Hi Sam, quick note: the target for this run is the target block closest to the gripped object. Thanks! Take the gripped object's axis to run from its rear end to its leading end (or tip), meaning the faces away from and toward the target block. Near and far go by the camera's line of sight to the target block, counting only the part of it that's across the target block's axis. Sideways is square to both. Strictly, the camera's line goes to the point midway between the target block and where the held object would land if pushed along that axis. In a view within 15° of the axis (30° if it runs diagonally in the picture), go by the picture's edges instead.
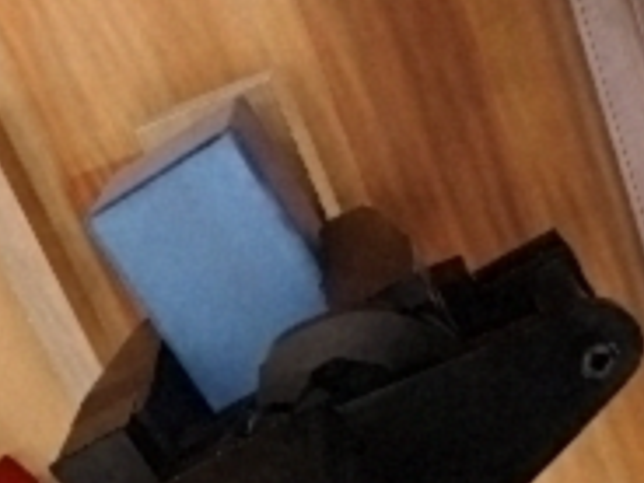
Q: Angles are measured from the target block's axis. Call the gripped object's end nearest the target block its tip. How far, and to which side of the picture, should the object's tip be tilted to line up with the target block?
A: 3° to the right
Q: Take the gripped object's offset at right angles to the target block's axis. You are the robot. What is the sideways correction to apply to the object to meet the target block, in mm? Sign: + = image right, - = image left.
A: -1 mm
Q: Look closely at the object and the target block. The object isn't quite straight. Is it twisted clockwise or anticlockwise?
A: anticlockwise
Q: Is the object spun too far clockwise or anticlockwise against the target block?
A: anticlockwise
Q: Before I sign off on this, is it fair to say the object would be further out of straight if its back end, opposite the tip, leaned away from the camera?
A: No
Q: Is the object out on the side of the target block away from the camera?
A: Yes
